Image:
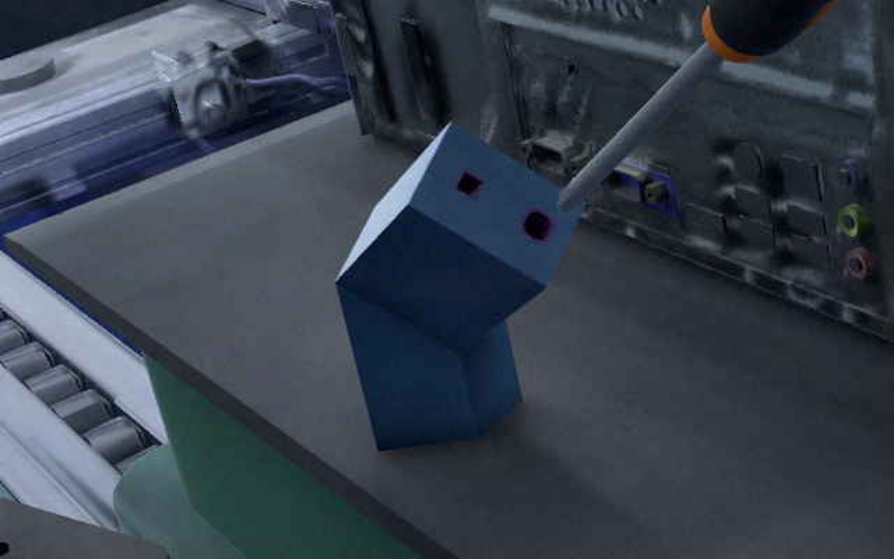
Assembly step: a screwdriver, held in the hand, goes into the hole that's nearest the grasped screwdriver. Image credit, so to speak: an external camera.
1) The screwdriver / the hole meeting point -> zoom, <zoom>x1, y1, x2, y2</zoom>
<zoom>480, 150, 620, 290</zoom>
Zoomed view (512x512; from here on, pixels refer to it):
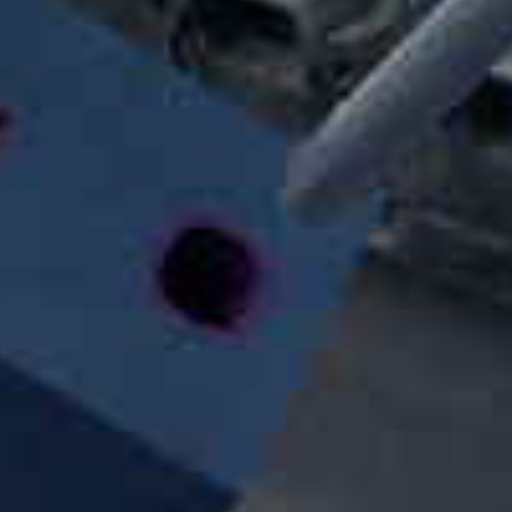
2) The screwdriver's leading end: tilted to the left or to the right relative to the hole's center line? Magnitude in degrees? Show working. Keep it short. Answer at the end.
Leading end at x=292, y=210
20 mm back along its center line: x=427, y=75
If it were straight, that would be at x=437, y=88
The difference has a component of 10.0 px to the left
At about 18.1 px/mm, that's 10.0 / 18.1 = 0.6 mm
Its tail end leans asin(0.6 / 20) = 2° that way, so its leading end points to the right
So: 2° right
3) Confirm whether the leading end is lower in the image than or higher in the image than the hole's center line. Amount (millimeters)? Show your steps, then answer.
Leading end at x=292, y=210, hole at x=210, y=276
Gap along the axis ≈ 10.7 mm
Pushed straight in, it lands at x=221, y=271
Its miss has a component of 6.8 px toward the top of the picture
Scale that way ≈ 16.88 px/mm
Offset = 6.8 / 16.88 = 0.4 mm
So: 0.4 mm higher
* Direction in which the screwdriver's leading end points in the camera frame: [-0.29, 0.32, 0.90]
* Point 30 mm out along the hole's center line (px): x=420, y=99
